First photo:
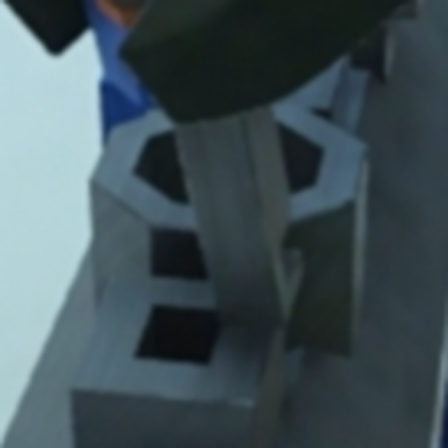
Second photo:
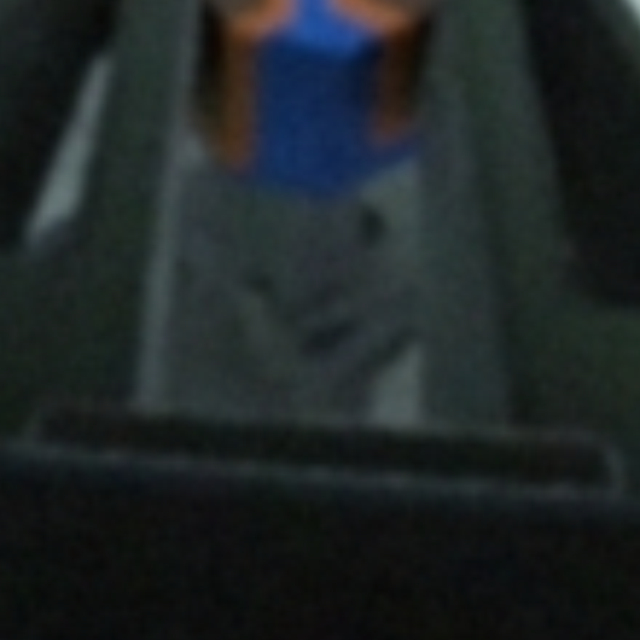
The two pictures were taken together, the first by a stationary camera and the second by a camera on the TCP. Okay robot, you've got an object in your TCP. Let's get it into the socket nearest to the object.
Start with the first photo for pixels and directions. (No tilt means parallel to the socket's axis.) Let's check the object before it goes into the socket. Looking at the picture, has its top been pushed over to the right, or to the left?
Left

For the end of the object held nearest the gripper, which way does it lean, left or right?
left

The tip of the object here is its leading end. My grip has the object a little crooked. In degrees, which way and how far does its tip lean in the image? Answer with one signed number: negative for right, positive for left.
-9°

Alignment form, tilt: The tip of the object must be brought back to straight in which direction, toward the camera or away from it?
The tip must be brought back 8° toward the camera.

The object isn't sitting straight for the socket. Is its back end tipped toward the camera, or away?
Toward

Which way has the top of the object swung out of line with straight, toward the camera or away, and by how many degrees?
Toward the camera, 8°

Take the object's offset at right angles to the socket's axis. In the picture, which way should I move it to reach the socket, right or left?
left

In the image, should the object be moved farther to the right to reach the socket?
No

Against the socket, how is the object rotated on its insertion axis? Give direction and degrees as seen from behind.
Clockwise 5°

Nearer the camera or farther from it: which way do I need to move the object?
Nearer the camera.
